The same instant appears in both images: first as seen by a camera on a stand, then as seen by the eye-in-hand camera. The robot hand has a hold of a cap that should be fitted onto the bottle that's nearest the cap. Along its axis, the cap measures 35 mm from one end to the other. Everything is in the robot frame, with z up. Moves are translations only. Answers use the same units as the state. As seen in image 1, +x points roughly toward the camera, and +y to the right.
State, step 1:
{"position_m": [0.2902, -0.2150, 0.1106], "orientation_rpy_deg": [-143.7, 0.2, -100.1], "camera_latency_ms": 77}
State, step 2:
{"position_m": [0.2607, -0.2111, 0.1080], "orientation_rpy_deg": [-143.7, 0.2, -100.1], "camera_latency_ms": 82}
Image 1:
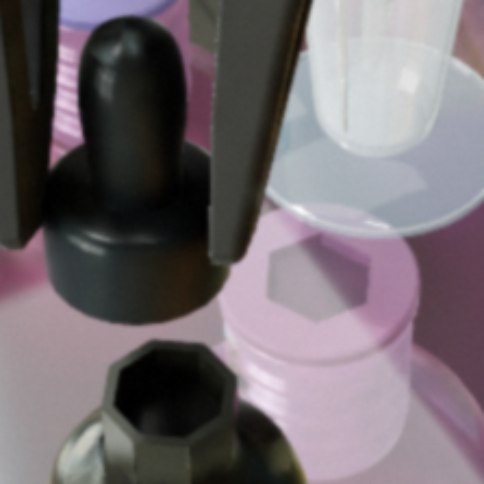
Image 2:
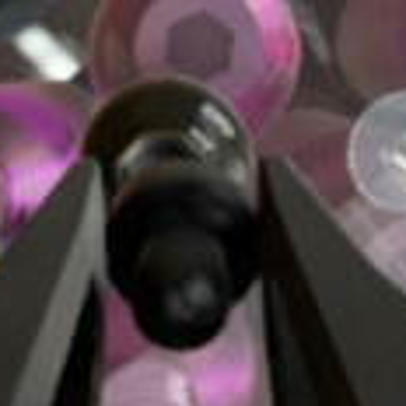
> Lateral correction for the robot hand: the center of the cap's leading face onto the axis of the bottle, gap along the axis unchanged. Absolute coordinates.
[0.2655, -0.2084, 0.1080]
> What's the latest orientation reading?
[-143.7, 0.2, -100.1]
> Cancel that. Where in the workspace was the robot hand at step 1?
[0.2902, -0.2150, 0.1106]
